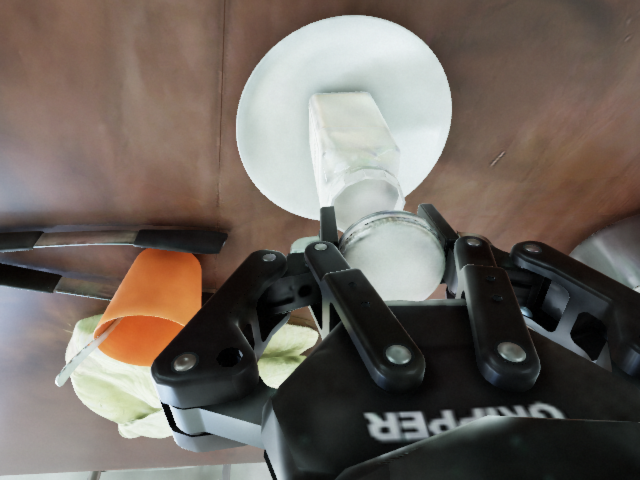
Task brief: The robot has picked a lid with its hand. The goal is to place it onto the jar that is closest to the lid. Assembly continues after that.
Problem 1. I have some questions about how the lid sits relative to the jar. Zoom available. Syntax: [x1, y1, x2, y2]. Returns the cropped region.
[270, 120, 510, 360]
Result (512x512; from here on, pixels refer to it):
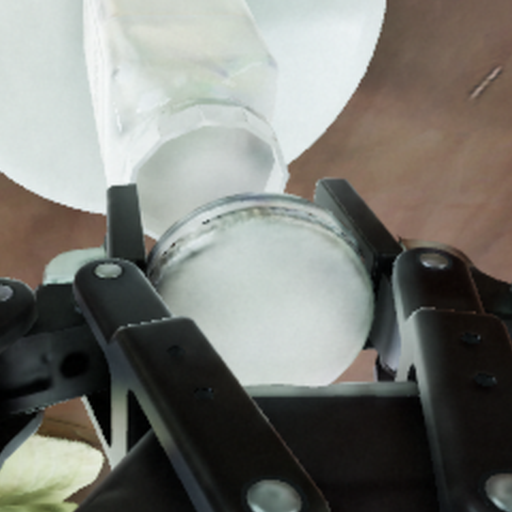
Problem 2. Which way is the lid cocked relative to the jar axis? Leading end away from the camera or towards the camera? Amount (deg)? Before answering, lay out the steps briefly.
If it were straight, the lid would be seen about 49° from end-on
It's seen about 34° from end-on
Its back end leans 49 - 34 = 15° towards the camera, so its leading end points away from the camera
Answer: 15° away
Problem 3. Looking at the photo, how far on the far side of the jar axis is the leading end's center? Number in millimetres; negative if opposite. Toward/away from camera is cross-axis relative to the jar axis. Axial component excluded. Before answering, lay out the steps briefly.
Leading end at (249, 294), jar at (207, 189)
Gap along the axis ≈ 37.4 mm
Pushed straight on, it lands at (210, 177)
Its miss has a component of 9.8 px towards the camera
Scale that way ≈ 3.28 px/mm
Offset = 9.8 / 3.28 = 3.0 mm
Answer: -3.0
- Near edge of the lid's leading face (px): (218, 196)
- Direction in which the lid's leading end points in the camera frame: [-0.01, -0.48, 0.88]
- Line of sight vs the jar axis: 41°
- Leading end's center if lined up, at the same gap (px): (244, 306)
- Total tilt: 16°
